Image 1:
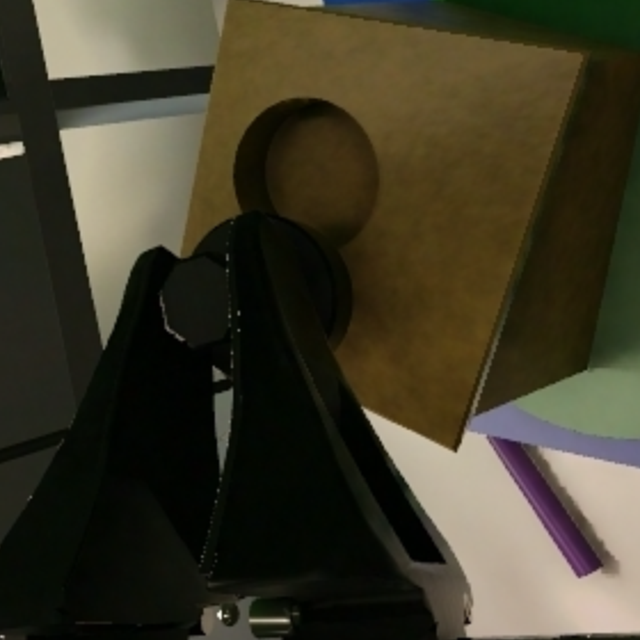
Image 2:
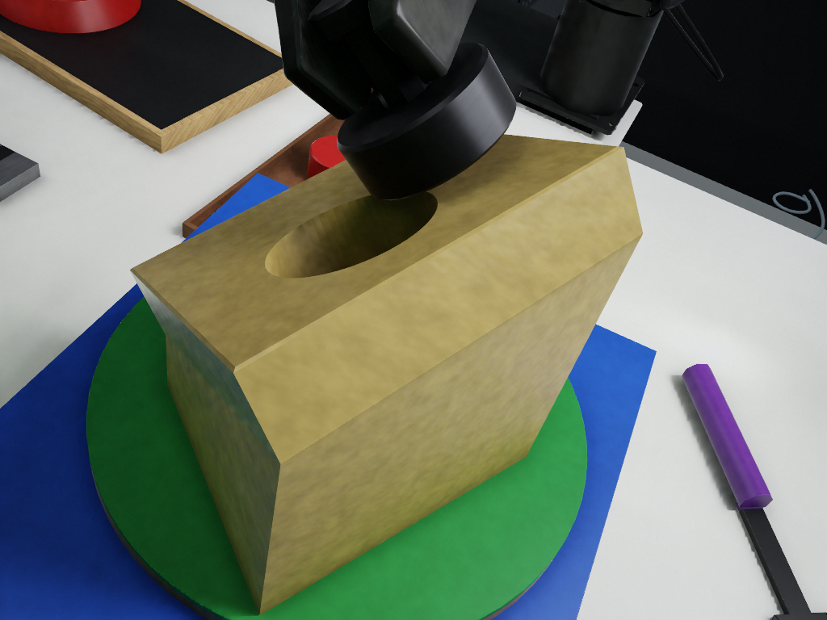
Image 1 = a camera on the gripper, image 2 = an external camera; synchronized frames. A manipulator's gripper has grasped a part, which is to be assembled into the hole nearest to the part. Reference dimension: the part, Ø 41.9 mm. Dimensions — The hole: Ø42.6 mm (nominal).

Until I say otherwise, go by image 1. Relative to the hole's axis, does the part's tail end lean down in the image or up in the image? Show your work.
Leading end at [277, 296]
30 mm back along its center line: [227, 299]
If it were straight, that would be at [215, 327]
The difference has a component of 24.0 px up in the image
At about 4.49 px/mm, that's 24.0 / 4.49 = 5.3 mm
Its tail end leans asin(5.3 / 30) = 10° that way, so its leading end points down in the image
Final answer: Up
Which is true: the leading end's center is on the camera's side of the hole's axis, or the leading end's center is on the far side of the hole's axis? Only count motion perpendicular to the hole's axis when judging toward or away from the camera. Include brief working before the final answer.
Image 1: leading end at [277, 296], hole at [301, 177]
Image 2: leading end at [441, 147], hole at [350, 230]
Let g be the gap along the axis, d the offset away from image 1's camera, and s the offset downward in image 1
s ≈ 27.9 mm
In image 1 it looks 11.3 mm out along the axis: 0.43 g + 0.88 d - 0.18 s = 11.3
In image 2 it looks 10.7 mm out along the axis: 0.94 g - 0.19 d + 0.27 s = 10.7
Solving: g = 6.5 mm, d = 15.4 mm
Final answer: Far side
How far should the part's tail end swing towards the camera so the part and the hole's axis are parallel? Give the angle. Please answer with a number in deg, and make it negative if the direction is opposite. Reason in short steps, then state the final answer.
Leading end at [277, 296]
30 mm back along its center line: [227, 299]
If it were straight, that would be at [215, 327]
The difference has a component of 17.5 px towards the camera
At about 3.6 px/mm, that's 17.5 / 3.6 = 4.9 mm
Its tail end leans asin(4.9 / 30) = 9° that way, so its leading end points away from the camera
Final answer: -9
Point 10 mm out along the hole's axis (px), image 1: [284, 180]
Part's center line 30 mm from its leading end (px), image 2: [375, 42]
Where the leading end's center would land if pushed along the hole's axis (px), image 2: [449, 171]
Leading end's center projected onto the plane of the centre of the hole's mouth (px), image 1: [287, 291]
